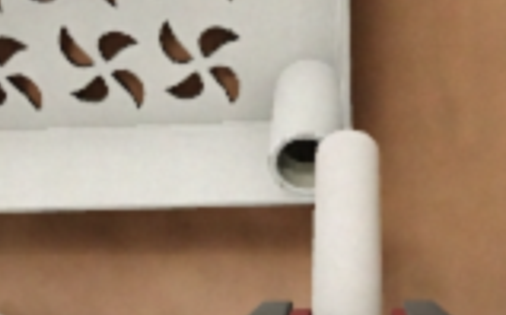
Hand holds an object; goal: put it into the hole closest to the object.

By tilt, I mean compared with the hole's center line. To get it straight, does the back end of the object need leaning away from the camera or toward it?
Toward the camera

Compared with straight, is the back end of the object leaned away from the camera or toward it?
Away from the camera

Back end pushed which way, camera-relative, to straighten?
Toward the camera.

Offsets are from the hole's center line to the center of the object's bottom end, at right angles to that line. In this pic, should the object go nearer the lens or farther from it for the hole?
Farther

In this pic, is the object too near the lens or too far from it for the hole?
Too near

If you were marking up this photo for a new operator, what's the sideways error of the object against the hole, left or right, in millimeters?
Right, 8.3 mm
